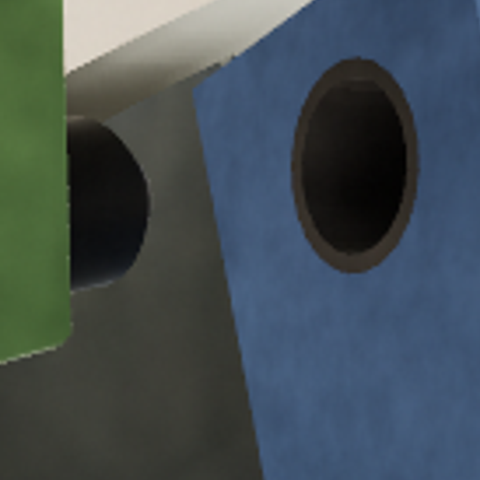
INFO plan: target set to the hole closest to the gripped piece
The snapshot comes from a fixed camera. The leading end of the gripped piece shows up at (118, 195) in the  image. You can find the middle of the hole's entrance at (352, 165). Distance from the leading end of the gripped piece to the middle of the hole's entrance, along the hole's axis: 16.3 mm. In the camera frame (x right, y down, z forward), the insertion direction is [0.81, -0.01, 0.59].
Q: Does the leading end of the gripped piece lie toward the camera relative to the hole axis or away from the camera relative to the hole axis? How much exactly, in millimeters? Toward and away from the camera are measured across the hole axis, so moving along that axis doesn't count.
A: 3.4 mm away

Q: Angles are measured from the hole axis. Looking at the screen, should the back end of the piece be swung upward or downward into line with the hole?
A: upward

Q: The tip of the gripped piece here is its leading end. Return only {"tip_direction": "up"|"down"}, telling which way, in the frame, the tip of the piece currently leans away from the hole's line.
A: {"tip_direction": "up"}

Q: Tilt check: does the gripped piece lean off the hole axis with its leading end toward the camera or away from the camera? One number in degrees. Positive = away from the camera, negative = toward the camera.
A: +14

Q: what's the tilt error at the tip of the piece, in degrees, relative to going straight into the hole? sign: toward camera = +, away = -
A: -14°

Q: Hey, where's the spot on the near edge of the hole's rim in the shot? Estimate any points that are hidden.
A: (407, 166)

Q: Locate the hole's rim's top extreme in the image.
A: (354, 76)

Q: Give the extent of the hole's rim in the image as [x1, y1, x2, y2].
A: [301, 76, 406, 254]

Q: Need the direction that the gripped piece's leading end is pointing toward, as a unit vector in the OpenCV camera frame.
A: [0.64, -0.17, 0.75]

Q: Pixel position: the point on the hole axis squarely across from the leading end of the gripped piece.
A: (147, 159)

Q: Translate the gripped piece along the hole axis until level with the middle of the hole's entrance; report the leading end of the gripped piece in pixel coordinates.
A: (322, 199)
